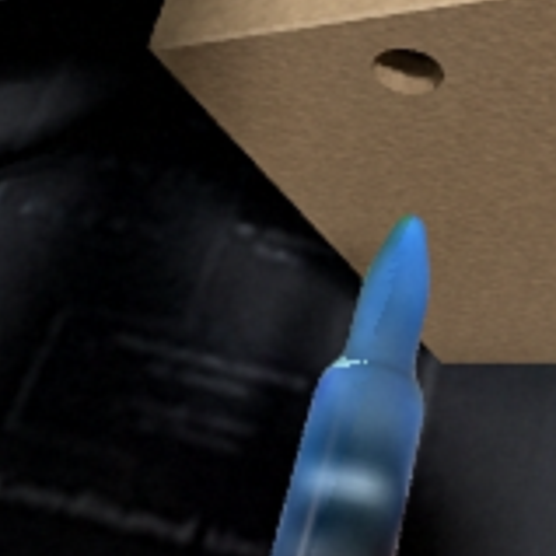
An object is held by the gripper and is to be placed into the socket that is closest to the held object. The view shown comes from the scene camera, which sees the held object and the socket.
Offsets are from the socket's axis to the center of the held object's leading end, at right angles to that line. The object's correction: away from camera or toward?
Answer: Toward the camera.

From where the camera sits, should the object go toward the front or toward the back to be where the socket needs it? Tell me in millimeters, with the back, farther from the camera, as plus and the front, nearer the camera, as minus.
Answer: -3.7 mm

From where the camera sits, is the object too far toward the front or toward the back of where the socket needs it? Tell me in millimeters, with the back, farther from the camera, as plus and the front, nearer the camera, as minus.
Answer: +3.7 mm

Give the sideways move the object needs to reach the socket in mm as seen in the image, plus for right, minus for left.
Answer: -2.5 mm

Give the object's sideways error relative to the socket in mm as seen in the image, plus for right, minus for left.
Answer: +2.5 mm

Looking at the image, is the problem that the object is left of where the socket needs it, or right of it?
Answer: It's right of it.
